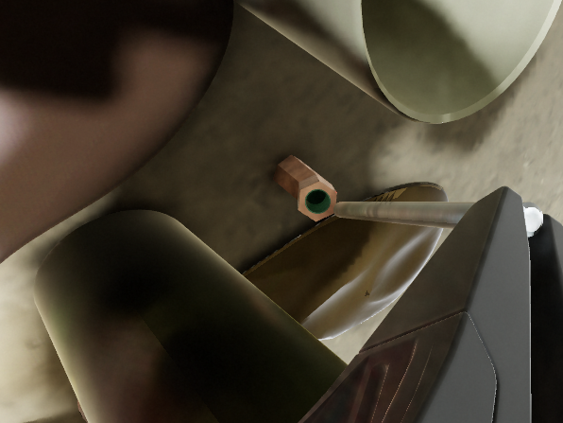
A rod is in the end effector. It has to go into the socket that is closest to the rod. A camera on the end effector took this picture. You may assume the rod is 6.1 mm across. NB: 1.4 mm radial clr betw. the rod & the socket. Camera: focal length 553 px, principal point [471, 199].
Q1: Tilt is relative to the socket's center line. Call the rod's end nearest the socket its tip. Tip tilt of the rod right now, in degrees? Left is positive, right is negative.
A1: +9°
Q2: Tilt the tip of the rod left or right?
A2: Right
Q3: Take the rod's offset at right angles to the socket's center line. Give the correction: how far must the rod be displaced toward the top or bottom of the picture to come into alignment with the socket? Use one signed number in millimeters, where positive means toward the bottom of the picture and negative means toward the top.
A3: -3 mm
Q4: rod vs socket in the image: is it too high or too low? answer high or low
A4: low
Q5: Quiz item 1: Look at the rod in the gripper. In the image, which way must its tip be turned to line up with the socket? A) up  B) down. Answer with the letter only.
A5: A
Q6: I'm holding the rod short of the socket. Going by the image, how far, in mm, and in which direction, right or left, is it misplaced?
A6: 9 mm, right
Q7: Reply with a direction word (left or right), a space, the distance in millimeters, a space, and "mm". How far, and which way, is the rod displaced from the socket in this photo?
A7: right 9 mm
